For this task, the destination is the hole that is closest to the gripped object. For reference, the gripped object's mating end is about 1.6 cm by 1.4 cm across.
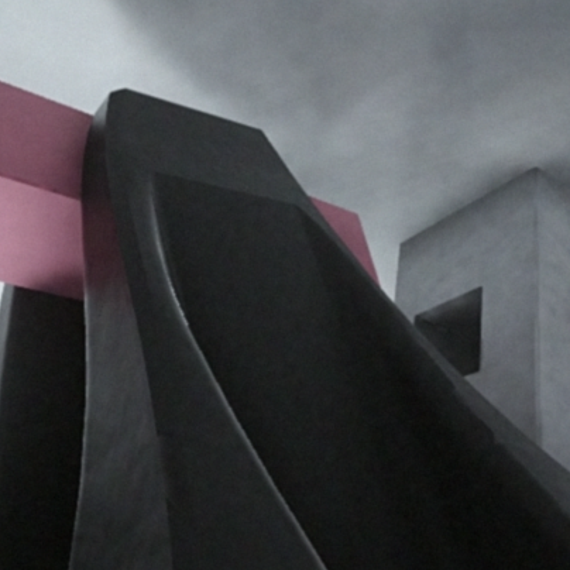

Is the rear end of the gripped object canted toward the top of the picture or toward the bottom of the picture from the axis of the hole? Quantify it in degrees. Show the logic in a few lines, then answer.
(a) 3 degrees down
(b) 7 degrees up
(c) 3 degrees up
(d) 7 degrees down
Leading end at [335, 283]
30 mm back along its center line: [144, 226]
If it were straight, that would be at [144, 195]
The difference has a component of 27.3 px toward the bottom of the picture
At about 8.09 px/mm, that's 27.3 / 8.09 = 3.4 mm
Its rear end leans asin(3.4 / 30) = 7° that way, so its leading end points toward the top of the picture
Answer: d
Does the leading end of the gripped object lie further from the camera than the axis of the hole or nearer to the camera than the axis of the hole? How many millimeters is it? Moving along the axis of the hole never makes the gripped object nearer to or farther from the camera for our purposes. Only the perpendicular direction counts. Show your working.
Leading end at [335, 283], hole at [444, 341]
Gap along the axis ≈ 25.8 mm
Pushed straight in, it lands at [470, 345]
Its miss has a component of 25.2 px nearer to the camera
Scale that way ≈ 3.91 px/mm
Offset = 25.2 / 3.91 = 6.4 mm
Answer: 6.4 mm nearer
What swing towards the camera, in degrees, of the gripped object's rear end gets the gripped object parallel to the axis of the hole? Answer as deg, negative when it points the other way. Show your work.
If it were straight, the gripped object would be seen about 63° from end-on
It's seen about 53° from end-on
Its rear end leans 63 - 53 = 10° nearer to the camera, so its leading end points further from the camera
Answer: -10
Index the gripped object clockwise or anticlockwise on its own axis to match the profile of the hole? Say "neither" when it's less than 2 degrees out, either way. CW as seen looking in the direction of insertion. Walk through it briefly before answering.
Across its leading end, its midline runs from [302, 314] to [371, 250]
Matched to the hole, that would run from [301, 299] to [373, 266]
So it's rolled about 18° anticlockwise
Answer: Clockwise
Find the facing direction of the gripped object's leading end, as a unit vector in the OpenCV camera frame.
[0.80, 0.27, 0.54]
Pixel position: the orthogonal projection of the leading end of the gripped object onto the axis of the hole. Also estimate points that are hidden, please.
[314, 282]
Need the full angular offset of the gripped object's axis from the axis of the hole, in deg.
12
